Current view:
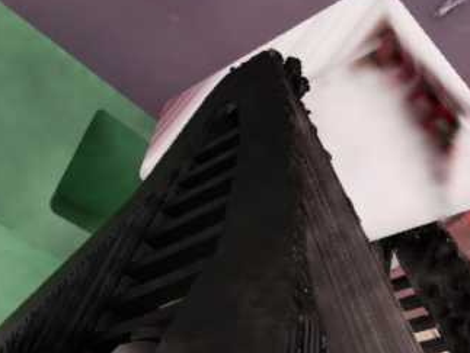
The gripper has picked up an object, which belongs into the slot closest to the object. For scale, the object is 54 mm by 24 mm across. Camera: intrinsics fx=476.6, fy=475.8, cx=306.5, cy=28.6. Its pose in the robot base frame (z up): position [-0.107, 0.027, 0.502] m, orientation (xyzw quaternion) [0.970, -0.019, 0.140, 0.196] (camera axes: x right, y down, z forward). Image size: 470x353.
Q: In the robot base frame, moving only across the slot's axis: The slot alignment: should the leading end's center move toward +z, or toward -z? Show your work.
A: Move toward the bottom of the picture ≈ 0.1 mm, along [0.26, -0.72, 0.65]
Move further from the camera ≈ -16.2 mm, along [0.65, -0.37, -0.67]
z: 0.1 × 0.65 + -16.2 × -0.67 = 10.9 mm
Answer: +z

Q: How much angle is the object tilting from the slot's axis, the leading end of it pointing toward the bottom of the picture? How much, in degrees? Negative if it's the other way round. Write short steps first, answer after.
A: Leading end at (225, 188)
50 mm back along its center line: (381, 120)
If it were straight, that would be at (382, 115)
The difference has a component of 3.8 px toward the bottom of the picture
At about 4.4 px/mm, that's 3.8 / 4.4 = 0.9 mm
Its rear end leans asin(0.9 / 50) = 1° that way, so its leading end points toward the top of the picture
Answer: -1

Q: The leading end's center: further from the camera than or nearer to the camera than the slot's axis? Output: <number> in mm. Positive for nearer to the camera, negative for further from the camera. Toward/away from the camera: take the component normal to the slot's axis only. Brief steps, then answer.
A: Leading end at (225, 188), slot at (171, 214)
Gap along the axis ≈ 5.3 mm
Pushed straight in, it lands at (211, 195)
Its miss has a component of 44.0 px further from the camera
Scale that way ≈ 2.71 px/mm
Offset = 44.0 / 2.71 = 16.2 mm
Answer: -16.2

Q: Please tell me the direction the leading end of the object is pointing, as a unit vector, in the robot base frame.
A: [-0.69, -0.59, -0.41]

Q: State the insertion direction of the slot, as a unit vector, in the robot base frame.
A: [-0.72, -0.59, -0.37]

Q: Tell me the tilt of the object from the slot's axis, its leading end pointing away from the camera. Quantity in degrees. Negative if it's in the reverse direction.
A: 3

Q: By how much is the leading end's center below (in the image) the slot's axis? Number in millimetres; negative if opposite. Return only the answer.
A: -0.1

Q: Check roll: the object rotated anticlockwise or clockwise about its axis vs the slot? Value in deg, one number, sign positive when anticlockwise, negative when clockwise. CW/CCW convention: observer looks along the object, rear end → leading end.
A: 1

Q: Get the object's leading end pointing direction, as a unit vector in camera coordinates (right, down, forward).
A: [-0.79, 0.45, 0.41]
